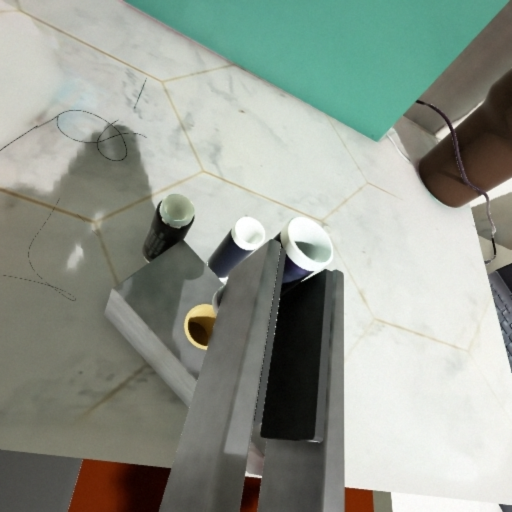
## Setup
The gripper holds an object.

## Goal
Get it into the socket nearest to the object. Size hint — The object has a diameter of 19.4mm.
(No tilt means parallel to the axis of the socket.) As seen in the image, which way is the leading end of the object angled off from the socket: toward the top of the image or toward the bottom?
bottom
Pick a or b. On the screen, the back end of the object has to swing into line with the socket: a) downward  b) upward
a
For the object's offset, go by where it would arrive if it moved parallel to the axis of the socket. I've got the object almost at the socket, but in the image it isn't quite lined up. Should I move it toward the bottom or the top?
bottom
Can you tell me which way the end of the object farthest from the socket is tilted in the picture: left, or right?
Right
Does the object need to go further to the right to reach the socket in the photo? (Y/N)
N
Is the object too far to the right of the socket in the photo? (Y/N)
Y
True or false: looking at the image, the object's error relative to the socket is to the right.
True
